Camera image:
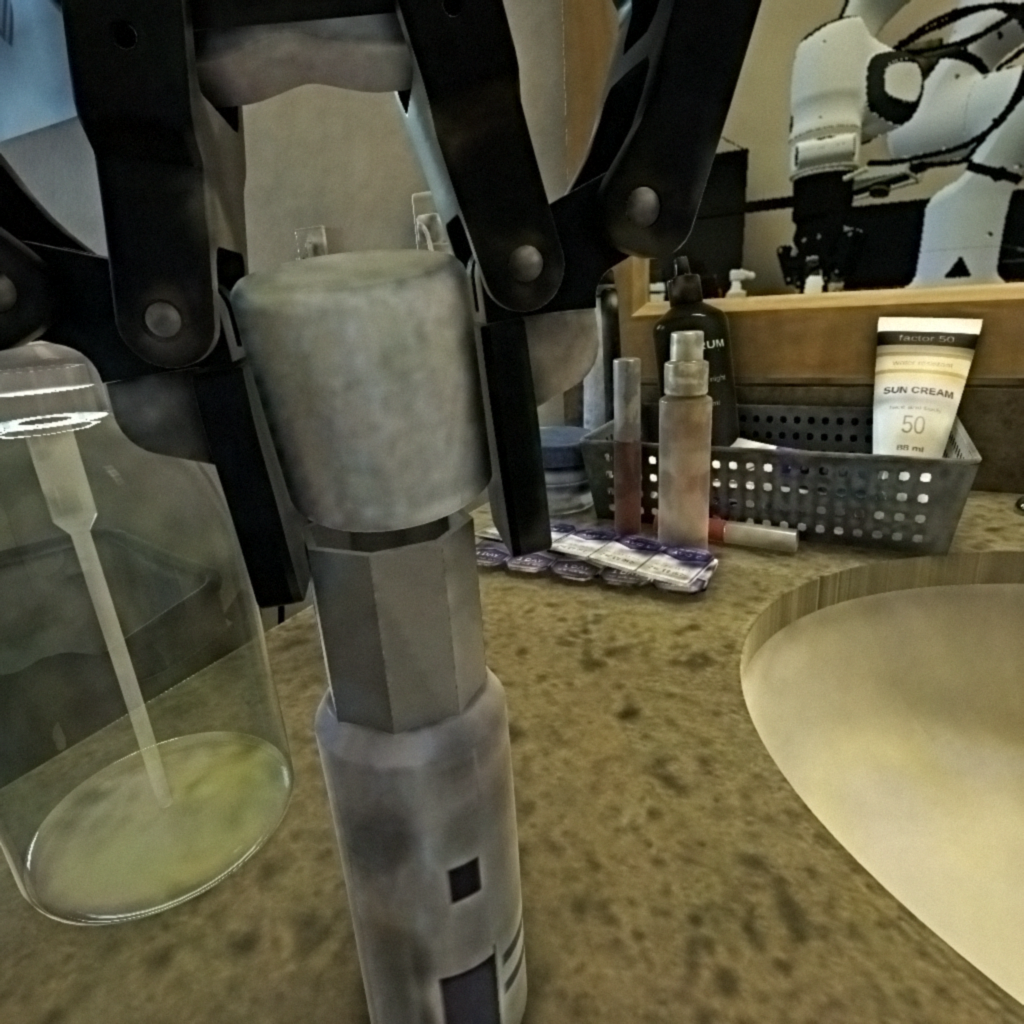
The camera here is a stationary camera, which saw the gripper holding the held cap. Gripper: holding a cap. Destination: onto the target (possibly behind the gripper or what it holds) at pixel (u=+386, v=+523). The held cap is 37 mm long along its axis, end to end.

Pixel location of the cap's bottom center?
(395, 483)

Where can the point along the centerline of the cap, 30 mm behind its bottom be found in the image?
(361, 312)

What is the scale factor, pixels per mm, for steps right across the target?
5.8

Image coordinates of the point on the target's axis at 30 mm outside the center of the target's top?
(363, 346)

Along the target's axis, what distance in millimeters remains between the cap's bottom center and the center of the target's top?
6 mm

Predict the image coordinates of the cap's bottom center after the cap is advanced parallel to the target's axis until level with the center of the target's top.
(399, 515)

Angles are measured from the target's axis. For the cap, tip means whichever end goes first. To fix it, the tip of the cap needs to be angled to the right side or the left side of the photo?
It needs to be angled to the left side.

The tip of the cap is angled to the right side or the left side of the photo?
It is angled to the right side.

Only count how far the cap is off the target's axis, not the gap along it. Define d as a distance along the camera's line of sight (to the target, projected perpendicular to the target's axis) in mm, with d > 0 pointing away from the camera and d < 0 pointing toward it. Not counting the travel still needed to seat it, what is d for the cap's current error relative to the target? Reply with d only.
3

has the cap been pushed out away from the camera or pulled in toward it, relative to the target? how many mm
pushed out away from the camera, 3 mm

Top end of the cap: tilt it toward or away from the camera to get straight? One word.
away
